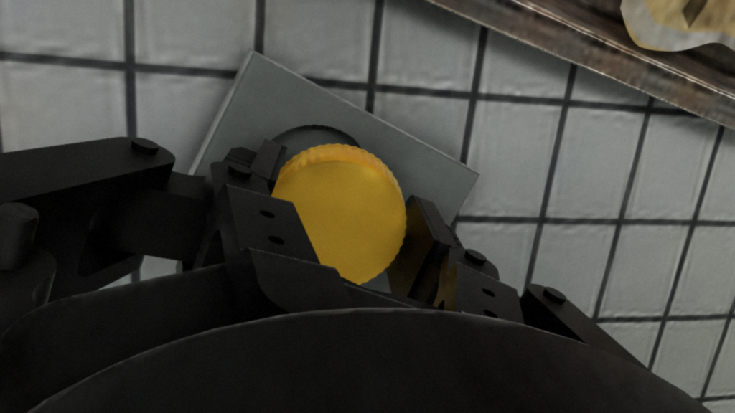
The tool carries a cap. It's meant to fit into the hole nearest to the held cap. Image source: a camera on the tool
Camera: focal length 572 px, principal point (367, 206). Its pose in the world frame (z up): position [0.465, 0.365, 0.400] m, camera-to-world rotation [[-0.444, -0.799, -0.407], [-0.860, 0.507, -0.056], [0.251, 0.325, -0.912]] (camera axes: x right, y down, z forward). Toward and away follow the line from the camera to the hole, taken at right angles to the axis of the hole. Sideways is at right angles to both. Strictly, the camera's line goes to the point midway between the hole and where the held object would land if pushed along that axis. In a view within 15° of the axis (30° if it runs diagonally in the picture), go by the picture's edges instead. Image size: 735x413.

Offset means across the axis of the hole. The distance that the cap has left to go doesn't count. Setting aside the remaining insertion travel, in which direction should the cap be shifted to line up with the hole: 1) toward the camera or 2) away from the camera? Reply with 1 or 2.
1
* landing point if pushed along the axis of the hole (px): (323, 190)
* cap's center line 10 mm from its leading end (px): (335, 222)
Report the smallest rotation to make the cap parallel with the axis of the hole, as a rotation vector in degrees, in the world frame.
[9, -5, 0]
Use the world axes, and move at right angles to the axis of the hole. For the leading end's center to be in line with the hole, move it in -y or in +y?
+y
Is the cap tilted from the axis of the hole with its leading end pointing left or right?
right
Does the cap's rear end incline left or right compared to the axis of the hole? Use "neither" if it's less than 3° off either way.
left
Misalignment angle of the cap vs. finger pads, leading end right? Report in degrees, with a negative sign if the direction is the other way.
0
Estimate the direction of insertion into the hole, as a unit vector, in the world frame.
[0.00, 0.00, -1.00]
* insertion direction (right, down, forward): [-0.25, -0.33, 0.91]
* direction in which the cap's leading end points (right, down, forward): [-0.07, -0.34, 0.94]
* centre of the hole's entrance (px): (312, 189)
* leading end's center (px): (335, 209)
